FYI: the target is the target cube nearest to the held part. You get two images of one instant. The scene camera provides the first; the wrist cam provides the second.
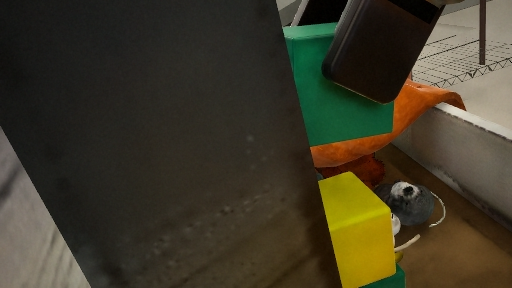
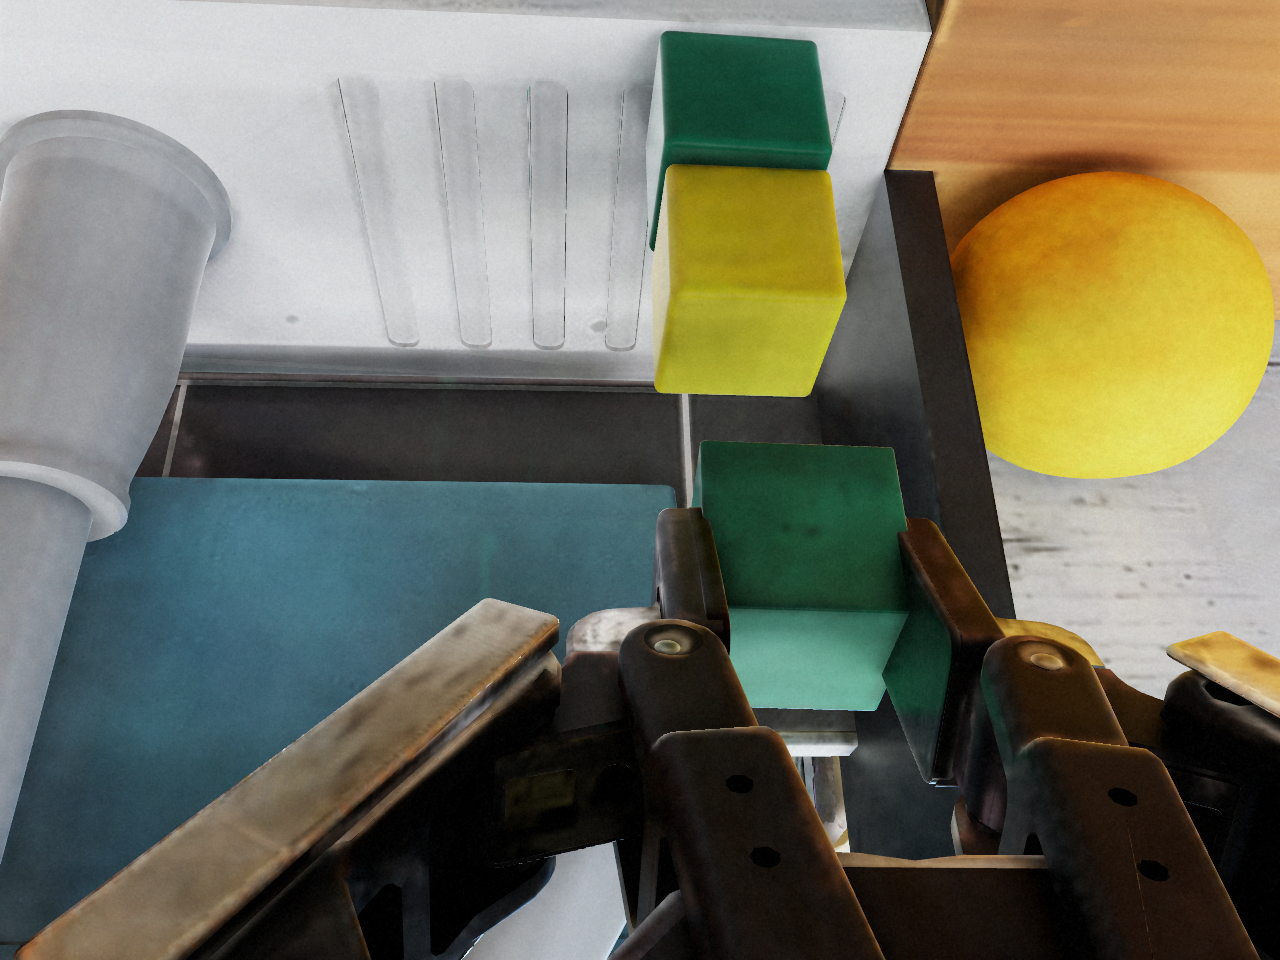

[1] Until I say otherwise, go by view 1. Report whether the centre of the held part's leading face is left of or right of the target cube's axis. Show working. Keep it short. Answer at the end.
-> Leading end at (324, 126), target cube at (330, 198)
Gap along the axis ≈ 29.5 mm
Pushed straight on, it lands at (337, 203)
Its miss has a component of 5.9 px right
Scale that way ≈ 2.94 px/mm
Offset = 5.9 / 2.94 = 2.0 mm
Answer: right
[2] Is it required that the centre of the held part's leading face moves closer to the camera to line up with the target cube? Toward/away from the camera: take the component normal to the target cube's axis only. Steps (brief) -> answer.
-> View 1: leading end at (324, 126), target cube at (330, 198)
View 2: leading end at (783, 501), target cube at (745, 351)
Let g be the gap along the axis, d the offset away from view 1's camera, and s the offset to the right in view 1
s ≈ 2.0 mm
In view 1 it looks 22.2 mm out along the axis: 0.82 g + 0.57 d = 22.2
In view 2 it looks 24.1 mm out along the axis: 0.82 g - 0.29 d - 0.49 s = 24.1
Solving: g = 29.4 mm, d = -3.3 mm
Answer: no
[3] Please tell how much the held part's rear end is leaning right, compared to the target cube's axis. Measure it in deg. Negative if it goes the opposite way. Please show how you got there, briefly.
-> Leading end at (324, 126)
20 mm back along its center line: (323, 61)
If it were straight, that would be at (314, 63)
The difference has a component of 9.8 px right
At about 3.52 px/mm, that's 9.8 / 3.52 = 2.8 mm
Its rear end leans asin(2.8 / 20) = 8° that way, so its leading end points left
Answer: 8
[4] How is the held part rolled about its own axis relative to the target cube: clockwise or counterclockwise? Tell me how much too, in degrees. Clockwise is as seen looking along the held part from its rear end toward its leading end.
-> counterclockwise, 2 degrees
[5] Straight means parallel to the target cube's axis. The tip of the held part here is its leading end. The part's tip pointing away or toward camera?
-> toward
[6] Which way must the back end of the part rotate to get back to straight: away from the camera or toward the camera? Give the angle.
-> Toward the camera, 5°
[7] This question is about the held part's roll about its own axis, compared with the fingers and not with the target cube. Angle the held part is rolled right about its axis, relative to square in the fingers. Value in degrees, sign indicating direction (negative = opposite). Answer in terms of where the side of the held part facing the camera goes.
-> 0
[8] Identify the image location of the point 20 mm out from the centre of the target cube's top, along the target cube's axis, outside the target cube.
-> (321, 148)
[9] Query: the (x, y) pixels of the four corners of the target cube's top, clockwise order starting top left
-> (278, 192), (350, 168), (391, 206), (306, 236)
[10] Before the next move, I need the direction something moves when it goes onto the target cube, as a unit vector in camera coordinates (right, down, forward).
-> [0.22, 0.88, 0.42]
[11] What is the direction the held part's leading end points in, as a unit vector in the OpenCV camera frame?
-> [0.07, 0.93, 0.36]
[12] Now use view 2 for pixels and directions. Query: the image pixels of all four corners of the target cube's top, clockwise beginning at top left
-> (670, 295), (848, 301), (810, 400), (654, 396)
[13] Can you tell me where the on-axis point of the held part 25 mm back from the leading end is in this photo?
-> (795, 637)
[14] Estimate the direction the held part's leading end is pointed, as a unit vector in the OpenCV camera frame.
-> [0.01, -0.78, 0.62]
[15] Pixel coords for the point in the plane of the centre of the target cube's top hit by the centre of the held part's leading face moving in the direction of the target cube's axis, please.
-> (768, 350)
